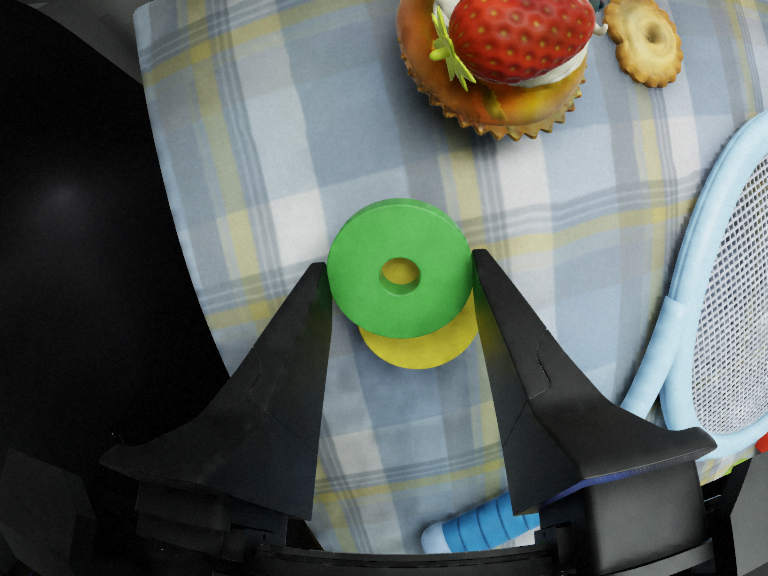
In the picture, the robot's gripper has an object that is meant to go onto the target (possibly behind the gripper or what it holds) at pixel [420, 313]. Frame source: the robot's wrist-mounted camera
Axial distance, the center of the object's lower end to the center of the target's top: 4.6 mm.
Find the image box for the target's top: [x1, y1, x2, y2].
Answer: [355, 248, 484, 370]
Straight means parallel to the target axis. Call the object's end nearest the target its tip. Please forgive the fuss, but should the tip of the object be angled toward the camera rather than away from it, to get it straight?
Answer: No
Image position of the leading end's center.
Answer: (400, 266)
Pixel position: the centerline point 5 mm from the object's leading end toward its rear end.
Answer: (400, 273)
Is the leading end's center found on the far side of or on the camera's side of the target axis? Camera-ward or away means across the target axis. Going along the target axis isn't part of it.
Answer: camera's side
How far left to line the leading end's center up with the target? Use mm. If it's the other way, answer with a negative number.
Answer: -2.2
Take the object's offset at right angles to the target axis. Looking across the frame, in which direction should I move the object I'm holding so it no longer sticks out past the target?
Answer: To the right.
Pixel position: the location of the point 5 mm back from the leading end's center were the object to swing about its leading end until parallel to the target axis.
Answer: (401, 270)
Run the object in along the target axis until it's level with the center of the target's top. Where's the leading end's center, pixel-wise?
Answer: (400, 263)
